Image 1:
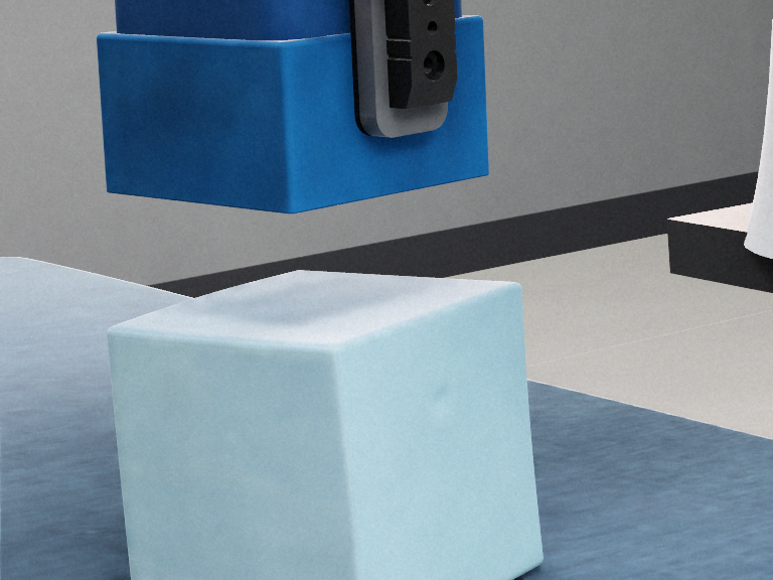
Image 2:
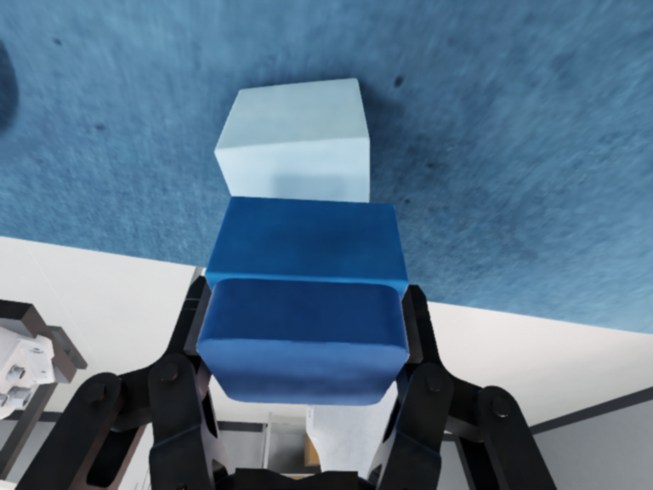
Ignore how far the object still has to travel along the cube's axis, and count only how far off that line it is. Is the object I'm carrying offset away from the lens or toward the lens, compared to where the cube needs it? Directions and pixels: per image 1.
It's offset away from the lens.

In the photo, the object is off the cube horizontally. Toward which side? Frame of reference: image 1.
The left side

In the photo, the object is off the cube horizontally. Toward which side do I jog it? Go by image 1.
The right side

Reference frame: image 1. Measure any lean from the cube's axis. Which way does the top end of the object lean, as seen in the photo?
Right
